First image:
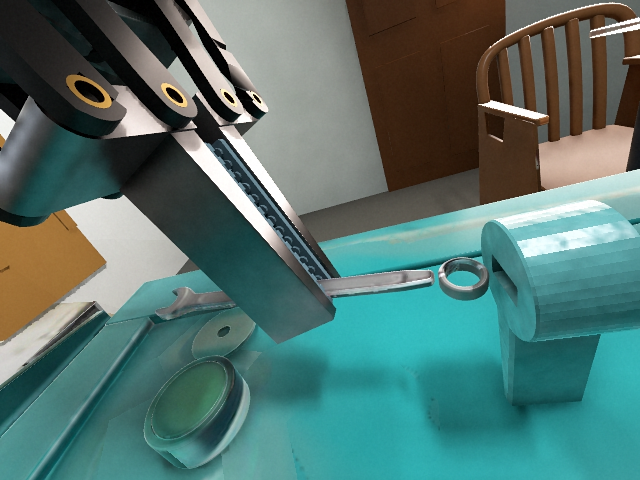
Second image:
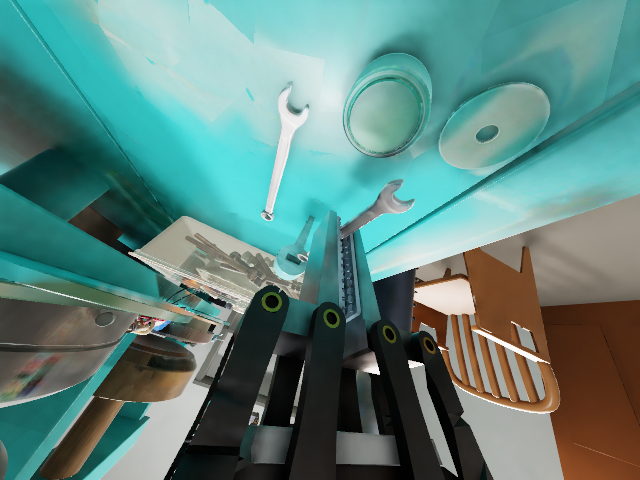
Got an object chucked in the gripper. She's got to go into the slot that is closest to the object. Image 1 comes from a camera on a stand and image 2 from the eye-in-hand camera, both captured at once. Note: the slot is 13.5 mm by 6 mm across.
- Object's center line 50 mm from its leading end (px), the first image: (312, 293)
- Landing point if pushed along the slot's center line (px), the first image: (493, 274)
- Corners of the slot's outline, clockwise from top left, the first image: (491, 253), (517, 288), (517, 308), (492, 271)
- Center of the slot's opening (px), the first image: (503, 279)
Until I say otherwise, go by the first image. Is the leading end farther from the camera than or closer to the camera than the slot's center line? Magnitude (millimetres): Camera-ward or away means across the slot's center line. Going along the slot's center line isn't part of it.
Farther, 6.9 mm
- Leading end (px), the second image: (301, 258)
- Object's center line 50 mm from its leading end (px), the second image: (326, 240)
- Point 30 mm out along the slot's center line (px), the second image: (302, 247)
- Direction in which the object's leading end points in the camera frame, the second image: [-0.41, 0.32, 0.85]
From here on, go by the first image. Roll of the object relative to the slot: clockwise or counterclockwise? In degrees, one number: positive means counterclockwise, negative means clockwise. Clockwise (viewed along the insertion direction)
-10.7
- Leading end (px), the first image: (488, 275)
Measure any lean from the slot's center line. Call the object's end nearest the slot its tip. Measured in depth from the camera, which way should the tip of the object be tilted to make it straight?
Away from the camera
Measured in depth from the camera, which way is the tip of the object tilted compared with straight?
Toward the camera
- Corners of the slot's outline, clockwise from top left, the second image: (287, 253), (301, 259), (299, 265), (284, 258)
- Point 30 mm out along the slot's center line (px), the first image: (378, 300)
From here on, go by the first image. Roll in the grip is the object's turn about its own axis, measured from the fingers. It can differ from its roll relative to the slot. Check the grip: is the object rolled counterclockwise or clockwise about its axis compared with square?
Clockwise
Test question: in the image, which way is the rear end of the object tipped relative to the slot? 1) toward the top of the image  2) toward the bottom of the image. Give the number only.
1
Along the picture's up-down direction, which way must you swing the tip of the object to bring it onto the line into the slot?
Upward
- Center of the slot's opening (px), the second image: (293, 259)
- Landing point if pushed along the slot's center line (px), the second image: (301, 258)
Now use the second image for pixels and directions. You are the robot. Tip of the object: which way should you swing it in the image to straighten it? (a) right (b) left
a
